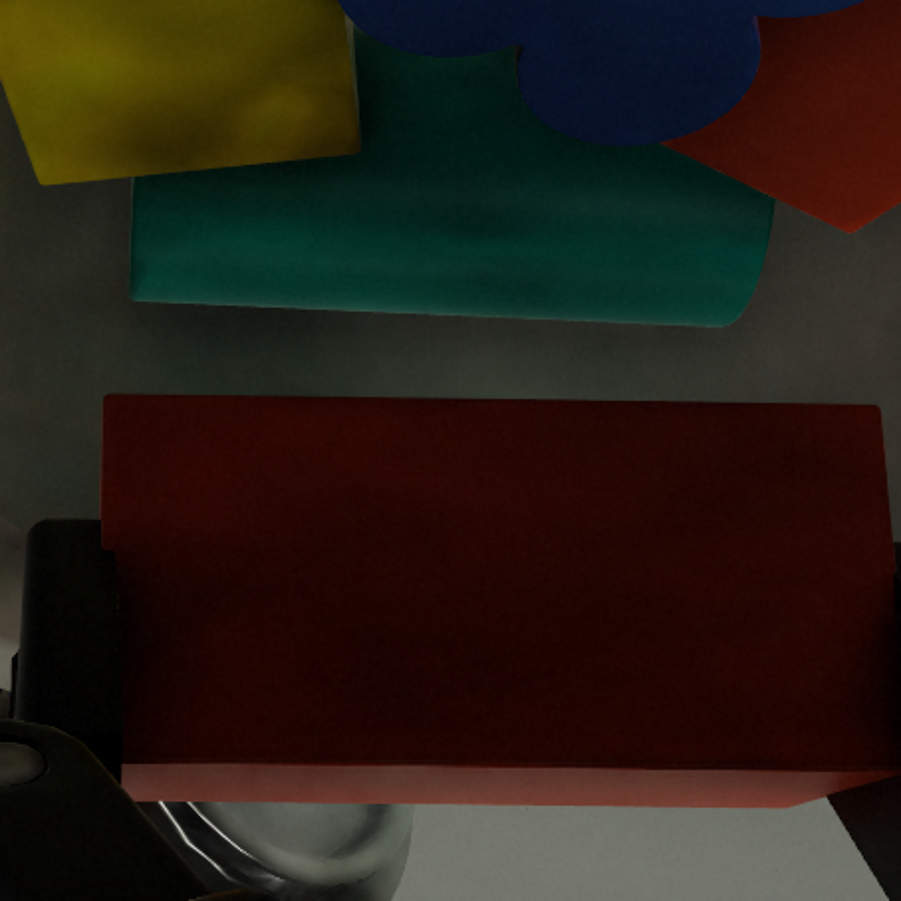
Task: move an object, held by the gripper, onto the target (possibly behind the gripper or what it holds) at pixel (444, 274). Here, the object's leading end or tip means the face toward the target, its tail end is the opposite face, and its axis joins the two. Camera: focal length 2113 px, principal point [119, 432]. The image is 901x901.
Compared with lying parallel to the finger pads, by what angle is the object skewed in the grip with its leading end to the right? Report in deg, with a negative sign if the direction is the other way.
-1
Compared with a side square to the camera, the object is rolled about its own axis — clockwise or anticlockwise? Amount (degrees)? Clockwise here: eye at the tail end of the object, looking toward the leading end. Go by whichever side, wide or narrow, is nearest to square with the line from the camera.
Clockwise, 10 deg
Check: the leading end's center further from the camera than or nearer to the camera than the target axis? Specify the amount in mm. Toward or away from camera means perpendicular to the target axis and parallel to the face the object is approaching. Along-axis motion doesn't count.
Nearer, 9 mm
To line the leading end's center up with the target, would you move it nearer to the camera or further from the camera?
Further
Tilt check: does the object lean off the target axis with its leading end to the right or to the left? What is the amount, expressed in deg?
Right, 3 deg
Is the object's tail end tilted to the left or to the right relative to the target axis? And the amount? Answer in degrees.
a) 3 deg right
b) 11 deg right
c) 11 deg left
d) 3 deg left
d
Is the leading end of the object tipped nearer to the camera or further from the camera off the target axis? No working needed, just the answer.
Nearer
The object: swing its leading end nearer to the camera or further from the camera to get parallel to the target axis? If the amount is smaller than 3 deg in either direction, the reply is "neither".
Further
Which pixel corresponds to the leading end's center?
[460, 445]
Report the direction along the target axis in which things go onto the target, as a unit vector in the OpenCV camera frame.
[0.03, -0.77, 0.64]
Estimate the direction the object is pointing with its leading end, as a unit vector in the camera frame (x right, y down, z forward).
[0.01, -0.96, 0.26]
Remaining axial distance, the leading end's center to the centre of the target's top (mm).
28 mm
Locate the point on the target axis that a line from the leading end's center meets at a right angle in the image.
[467, 512]
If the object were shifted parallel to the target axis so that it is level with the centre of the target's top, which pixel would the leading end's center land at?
[437, 206]
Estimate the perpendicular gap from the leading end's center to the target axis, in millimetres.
9 mm
